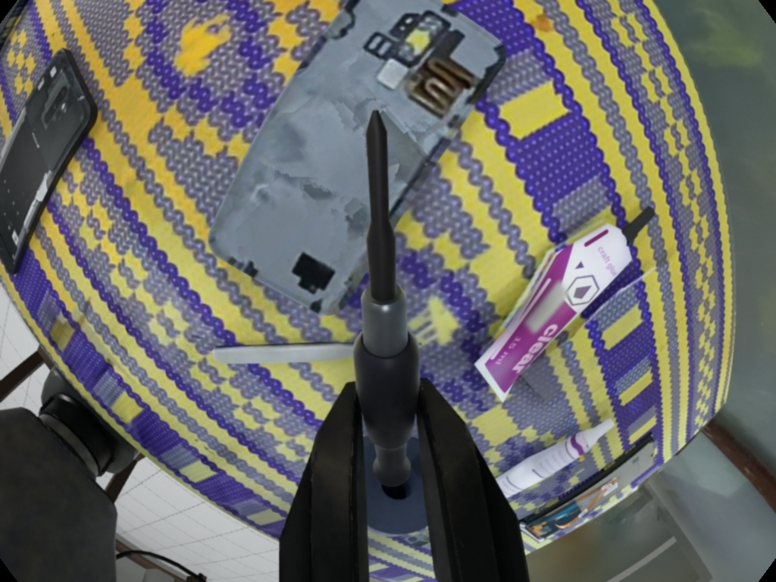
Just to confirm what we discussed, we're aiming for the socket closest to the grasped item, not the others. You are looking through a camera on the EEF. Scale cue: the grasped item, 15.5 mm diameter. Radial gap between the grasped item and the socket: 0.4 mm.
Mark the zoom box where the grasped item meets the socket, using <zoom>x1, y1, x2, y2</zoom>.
<zoom>340, 420, 450, 530</zoom>
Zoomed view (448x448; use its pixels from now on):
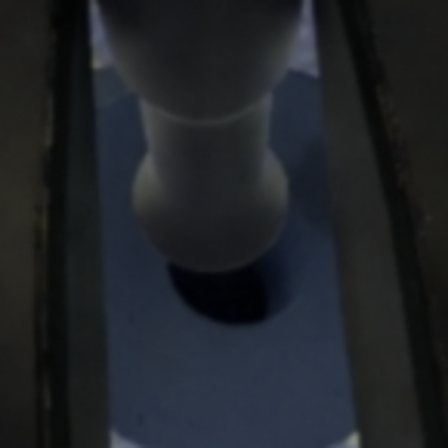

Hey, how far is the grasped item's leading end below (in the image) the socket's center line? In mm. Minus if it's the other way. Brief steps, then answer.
Leading end at [211, 202], socket at [237, 259]
Gap along the axis ≈ 21.2 mm
Pushed straight in, it lands at [192, 242]
Its miss has a component of 16.5 px toward the top of the picture
Scale that way ≈ 7.96 px/mm
Offset = 16.5 / 7.96 = 2.1 mm
=> -2.1

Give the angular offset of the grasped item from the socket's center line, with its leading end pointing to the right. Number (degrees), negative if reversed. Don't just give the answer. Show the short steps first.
Leading end at [211, 202]
50 mm back along its center line: [202, 24]
If it were straight, that would be at [284, 37]
The difference has a component of 81.9 px to the left
At about 14.29 px/mm, that's 81.9 / 14.29 = 5.7 mm
Its back end leans asin(5.7 / 50) = 7° that way, so its leading end points to the right
=> 7

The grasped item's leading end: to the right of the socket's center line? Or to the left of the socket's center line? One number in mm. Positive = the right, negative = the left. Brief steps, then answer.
Leading end at [211, 202], socket at [237, 259]
Gap along the axis ≈ 21.2 mm
Pushed straight in, it lands at [192, 242]
Its miss has a component of 45.2 px to the left
Scale that way ≈ 8.56 px/mm
Offset = 45.2 / 8.56 = 5.3 mm
=> -5.3

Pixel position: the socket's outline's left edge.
[166, 258]

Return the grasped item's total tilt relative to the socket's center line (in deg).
7 degrees
